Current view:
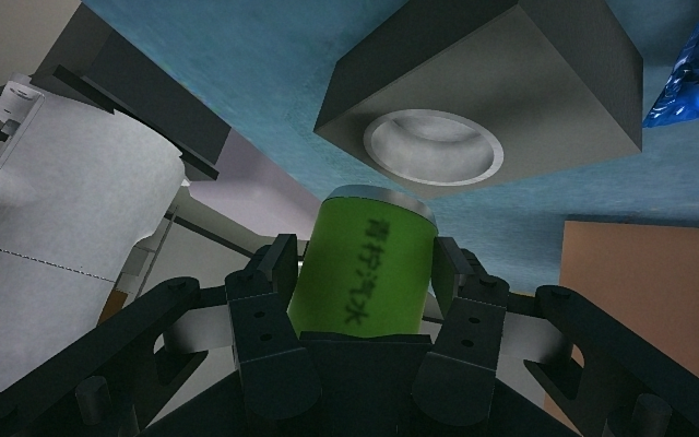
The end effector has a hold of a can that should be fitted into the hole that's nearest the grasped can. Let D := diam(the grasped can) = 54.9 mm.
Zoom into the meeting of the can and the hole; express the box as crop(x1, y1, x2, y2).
crop(200, 40, 580, 420)
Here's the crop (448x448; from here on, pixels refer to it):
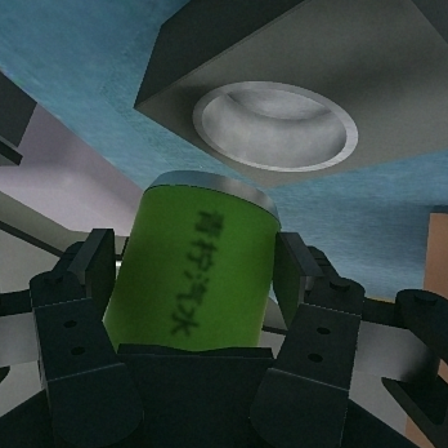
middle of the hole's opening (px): [271, 133]
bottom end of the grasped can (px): [214, 197]
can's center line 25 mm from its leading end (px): [199, 258]
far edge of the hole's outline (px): [261, 164]
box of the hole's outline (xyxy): [202, 88, 346, 167]
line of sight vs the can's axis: 70.7°
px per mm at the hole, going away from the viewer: 1.3
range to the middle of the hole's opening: 19.0 cm
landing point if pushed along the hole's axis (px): [233, 124]

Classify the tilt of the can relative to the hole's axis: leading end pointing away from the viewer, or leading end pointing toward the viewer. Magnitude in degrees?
2.1° toward
